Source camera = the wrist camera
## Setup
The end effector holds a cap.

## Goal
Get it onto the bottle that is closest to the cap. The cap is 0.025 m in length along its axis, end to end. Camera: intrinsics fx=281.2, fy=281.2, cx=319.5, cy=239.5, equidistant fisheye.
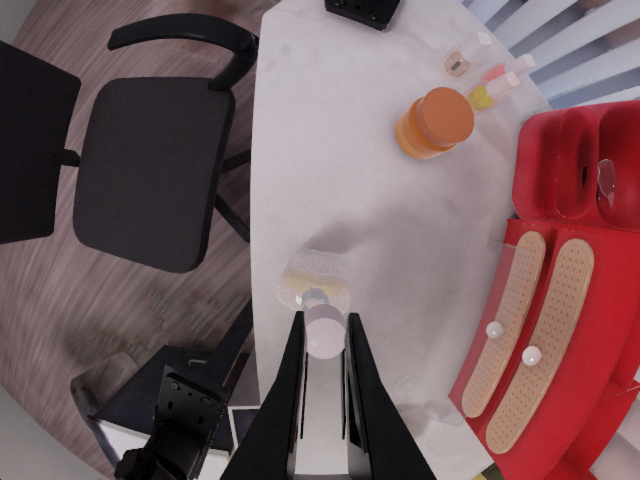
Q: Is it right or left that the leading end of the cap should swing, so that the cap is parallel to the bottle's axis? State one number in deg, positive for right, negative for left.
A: -0.3
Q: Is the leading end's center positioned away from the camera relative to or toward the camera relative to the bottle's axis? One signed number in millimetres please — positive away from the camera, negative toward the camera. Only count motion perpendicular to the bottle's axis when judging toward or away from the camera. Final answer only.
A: 2.2
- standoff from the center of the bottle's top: 11.8 mm
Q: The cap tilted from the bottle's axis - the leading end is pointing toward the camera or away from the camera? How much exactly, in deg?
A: away, 7.5°
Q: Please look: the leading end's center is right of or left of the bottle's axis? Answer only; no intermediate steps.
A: right
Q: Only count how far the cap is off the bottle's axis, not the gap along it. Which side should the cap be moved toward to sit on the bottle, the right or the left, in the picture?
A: left
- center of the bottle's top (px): [314, 311]
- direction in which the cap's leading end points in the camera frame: [-0.01, 0.01, 1.00]
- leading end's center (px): [323, 324]
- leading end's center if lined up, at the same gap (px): [314, 320]
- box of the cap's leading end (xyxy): [302, 304, 344, 343]
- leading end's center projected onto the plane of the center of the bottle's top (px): [322, 315]
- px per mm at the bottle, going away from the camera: 1.7
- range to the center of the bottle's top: 15.4 cm
